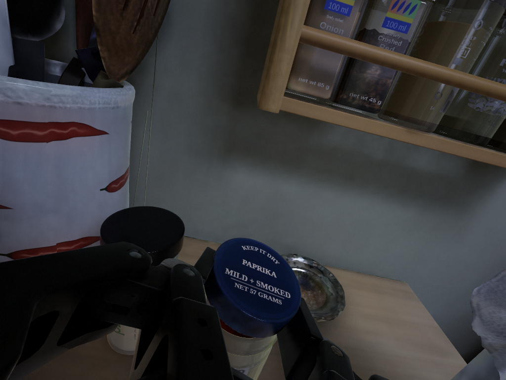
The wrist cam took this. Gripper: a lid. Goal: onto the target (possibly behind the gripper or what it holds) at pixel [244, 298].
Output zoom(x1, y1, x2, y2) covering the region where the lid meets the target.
zoom(180, 220, 340, 380)
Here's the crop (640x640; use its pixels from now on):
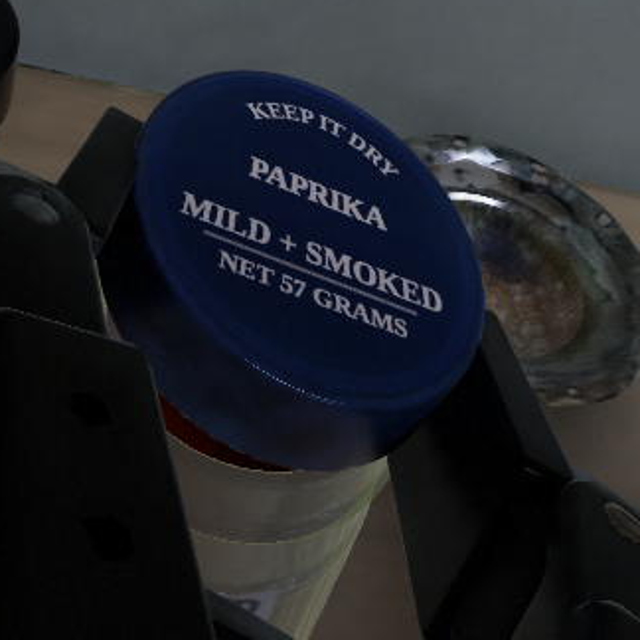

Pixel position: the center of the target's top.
[259, 315]

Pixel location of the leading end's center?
[275, 271]

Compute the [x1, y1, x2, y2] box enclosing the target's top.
[90, 189, 418, 489]

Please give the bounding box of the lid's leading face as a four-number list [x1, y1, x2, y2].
[94, 123, 439, 472]

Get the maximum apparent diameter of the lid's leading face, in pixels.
396

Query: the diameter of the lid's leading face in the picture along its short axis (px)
288

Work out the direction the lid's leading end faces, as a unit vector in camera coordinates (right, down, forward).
[-0.44, 0.79, 0.43]

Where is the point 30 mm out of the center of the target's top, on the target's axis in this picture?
[315, 150]

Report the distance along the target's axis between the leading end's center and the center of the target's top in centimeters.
0.8 cm

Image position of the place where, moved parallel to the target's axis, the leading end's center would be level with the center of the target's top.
[262, 310]

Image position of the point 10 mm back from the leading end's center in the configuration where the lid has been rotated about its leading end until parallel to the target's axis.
[293, 217]

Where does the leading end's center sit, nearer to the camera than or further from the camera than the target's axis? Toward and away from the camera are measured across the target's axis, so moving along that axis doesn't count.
further

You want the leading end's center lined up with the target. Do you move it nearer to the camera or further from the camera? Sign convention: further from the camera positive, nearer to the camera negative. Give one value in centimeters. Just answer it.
-0.1

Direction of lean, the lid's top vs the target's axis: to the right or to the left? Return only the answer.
right

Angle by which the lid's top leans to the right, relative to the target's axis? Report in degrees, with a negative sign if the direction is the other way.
+12.4
